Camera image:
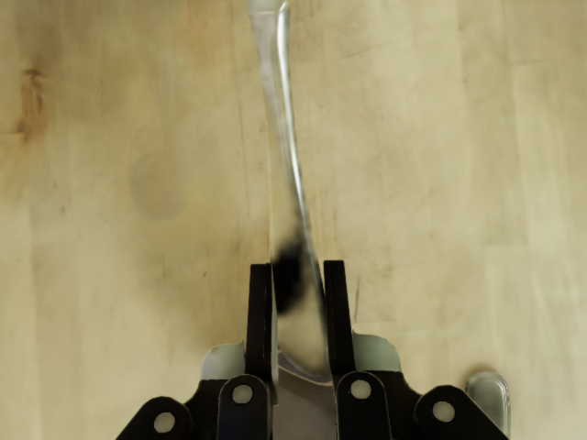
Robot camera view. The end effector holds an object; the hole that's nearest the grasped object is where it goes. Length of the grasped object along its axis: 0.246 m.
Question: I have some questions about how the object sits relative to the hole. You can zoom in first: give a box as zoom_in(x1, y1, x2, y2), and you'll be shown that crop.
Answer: zoom_in(170, 80, 530, 440)
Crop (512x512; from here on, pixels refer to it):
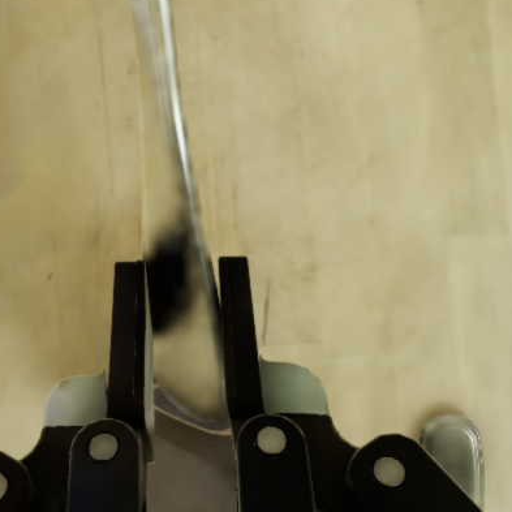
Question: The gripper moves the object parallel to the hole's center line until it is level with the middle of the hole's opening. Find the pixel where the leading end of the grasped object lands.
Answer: (194, 425)
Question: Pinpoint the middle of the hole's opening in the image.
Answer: (189, 407)
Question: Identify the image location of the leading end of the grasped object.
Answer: (192, 410)
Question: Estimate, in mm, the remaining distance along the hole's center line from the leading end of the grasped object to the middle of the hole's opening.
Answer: 4.3 mm
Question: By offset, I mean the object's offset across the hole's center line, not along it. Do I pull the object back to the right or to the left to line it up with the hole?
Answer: left
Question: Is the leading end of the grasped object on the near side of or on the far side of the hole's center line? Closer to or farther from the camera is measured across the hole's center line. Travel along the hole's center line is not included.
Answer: Near side
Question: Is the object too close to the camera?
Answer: Yes.
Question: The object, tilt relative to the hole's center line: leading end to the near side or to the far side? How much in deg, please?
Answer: 14.0° to the far side
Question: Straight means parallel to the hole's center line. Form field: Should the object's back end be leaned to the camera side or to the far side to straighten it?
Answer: The back end should be leaned 14.0° to the far side.
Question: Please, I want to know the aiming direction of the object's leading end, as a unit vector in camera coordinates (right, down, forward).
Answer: [0.09, 0.85, 0.52]
